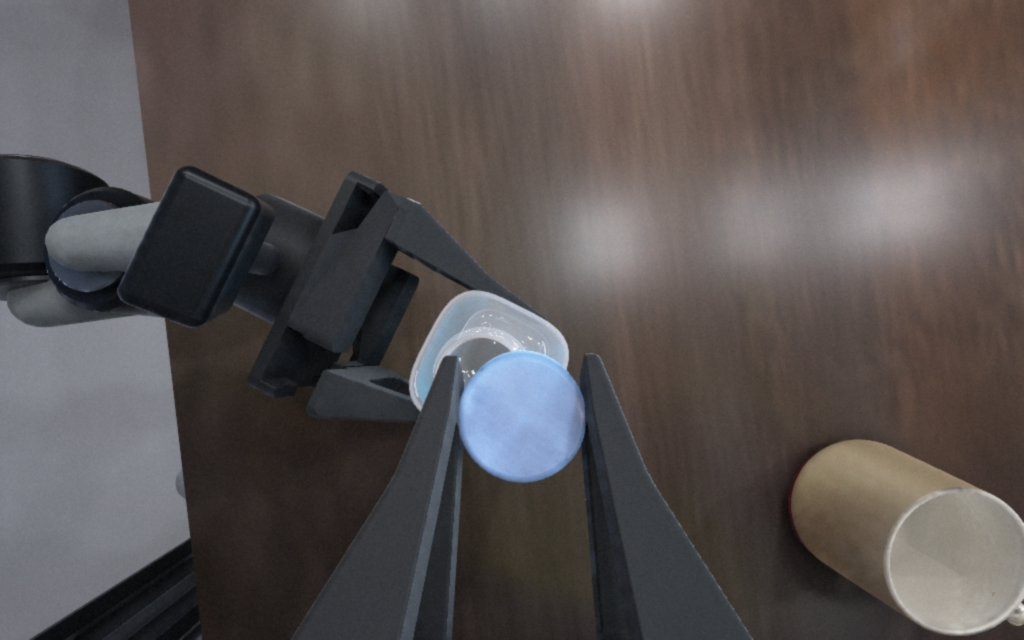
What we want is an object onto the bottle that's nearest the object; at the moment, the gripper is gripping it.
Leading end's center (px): (522, 408)
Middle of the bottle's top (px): (479, 381)
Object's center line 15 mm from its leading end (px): (521, 418)
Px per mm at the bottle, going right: 3.5
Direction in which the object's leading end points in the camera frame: [0.03, 0.02, 1.00]
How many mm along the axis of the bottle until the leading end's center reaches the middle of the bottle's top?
Hard to tell from nearly end-on: probably 2 to 18 mm. A look from the side would settle it.
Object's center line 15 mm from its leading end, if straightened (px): (523, 418)
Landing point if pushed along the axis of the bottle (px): (521, 401)
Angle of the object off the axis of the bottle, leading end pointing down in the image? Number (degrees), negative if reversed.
0
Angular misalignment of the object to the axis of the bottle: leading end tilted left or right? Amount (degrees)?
Right, 1°
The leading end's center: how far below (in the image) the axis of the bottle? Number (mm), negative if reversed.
5.7
